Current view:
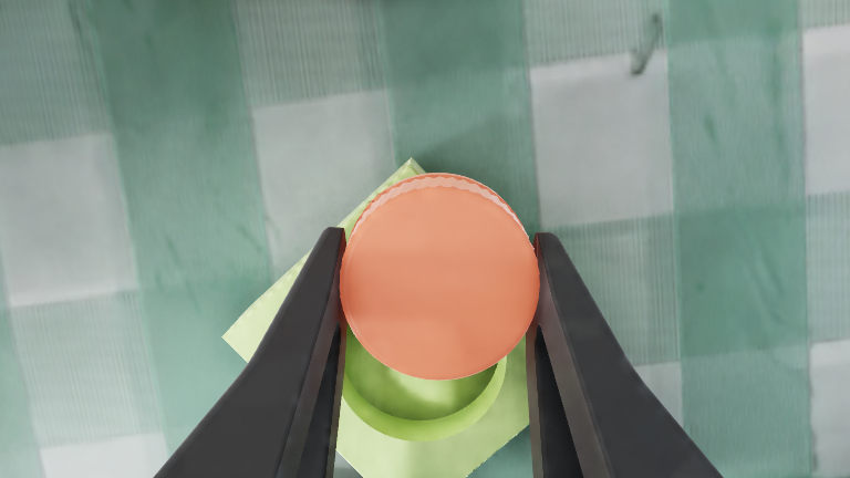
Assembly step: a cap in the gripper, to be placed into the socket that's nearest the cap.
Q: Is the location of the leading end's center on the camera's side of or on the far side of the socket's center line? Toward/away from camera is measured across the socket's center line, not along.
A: Camera's side

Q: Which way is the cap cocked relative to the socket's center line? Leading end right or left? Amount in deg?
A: 0°

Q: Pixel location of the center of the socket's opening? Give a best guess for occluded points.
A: (420, 360)

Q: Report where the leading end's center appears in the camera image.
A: (437, 264)

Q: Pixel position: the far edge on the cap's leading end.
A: (441, 350)

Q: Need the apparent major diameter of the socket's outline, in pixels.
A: 173

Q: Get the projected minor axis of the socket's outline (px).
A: 164

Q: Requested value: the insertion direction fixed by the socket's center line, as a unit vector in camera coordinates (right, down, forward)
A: [-0.01, -0.17, 0.98]

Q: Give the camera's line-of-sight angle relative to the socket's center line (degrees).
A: 20

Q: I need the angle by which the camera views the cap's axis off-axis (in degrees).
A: 13

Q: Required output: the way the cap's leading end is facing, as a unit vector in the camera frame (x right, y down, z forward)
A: [0.00, -0.19, 0.98]

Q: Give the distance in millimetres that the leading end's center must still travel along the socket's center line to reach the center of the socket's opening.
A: 10.1 mm

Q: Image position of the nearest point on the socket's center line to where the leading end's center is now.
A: (420, 379)

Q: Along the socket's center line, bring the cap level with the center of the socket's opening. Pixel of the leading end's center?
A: (436, 253)

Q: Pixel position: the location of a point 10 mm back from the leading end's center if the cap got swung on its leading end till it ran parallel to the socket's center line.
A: (439, 276)
